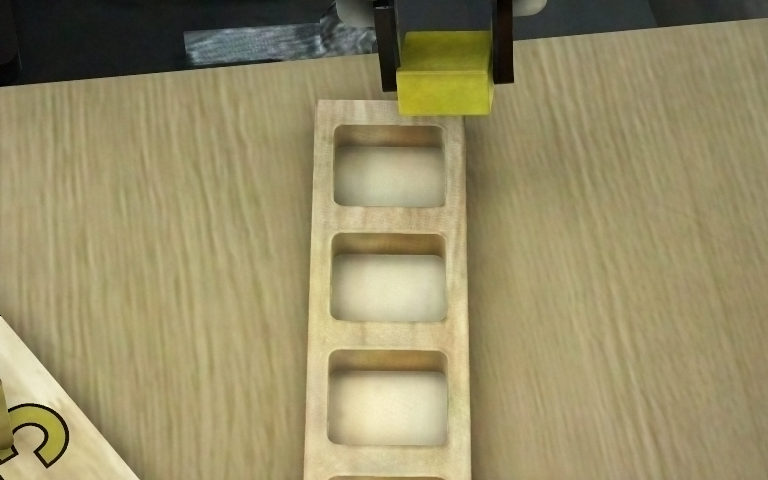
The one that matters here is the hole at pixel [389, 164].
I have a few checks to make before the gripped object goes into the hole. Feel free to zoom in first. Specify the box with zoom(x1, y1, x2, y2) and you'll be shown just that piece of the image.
zoom(270, 0, 710, 440)
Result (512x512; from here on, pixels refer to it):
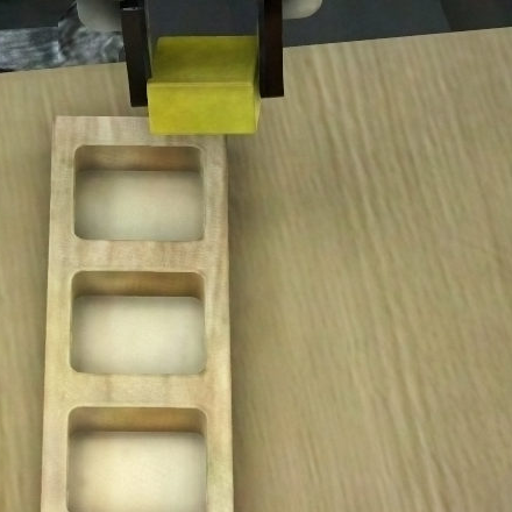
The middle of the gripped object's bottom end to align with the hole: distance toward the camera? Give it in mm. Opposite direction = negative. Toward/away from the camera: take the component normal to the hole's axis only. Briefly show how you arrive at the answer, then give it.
Bottom at [208, 110], hole at [138, 191]
Gap along the axis ≈ 27.6 mm
Pushed straight in, it lands at [206, 172]
Its miss has a component of 20.3 px away from the camera
Scale that way ≈ 2.45 px/mm
Offset = 20.3 / 2.45 = 8.3 mm
Final answer: 8.3
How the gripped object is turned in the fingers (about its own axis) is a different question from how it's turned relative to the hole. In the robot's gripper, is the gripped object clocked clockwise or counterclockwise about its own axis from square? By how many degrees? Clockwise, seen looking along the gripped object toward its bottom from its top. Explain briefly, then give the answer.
Across its bottom, its midline runs from [156, 110] to [260, 110]
Square in the fingers, that would run from [155, 114] to [260, 106]
So it's rolled about 7° clockwise
Final answer: Clockwise, 7°
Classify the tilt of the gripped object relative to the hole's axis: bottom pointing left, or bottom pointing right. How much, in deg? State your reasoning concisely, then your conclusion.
Bottom at [208, 110]
10 mm back along its center line: [206, 80]
If it were straight, that would be at [209, 87]
The difference has a component of 2.9 px left
At about 3.39 px/mm, that's 2.9 / 3.39 = 0.9 mm
Its top leans asin(0.9 / 10) = 5° that way, so its bottom points right
Final answer: Right, 5°
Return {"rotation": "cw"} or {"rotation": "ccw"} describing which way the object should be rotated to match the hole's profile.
{"rotation": "ccw"}
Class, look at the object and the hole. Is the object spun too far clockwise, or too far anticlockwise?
clockwise
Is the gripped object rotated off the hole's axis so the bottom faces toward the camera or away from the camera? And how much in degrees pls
Toward, 18°
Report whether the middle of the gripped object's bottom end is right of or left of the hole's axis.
Right
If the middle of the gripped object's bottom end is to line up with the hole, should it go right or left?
Left
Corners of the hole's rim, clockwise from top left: [74, 144], [204, 145], [204, 241], [70, 239]
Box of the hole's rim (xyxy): [70, 144, 204, 241]
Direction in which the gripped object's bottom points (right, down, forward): [0.08, 0.85, 0.53]
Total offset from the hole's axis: 22.0 mm
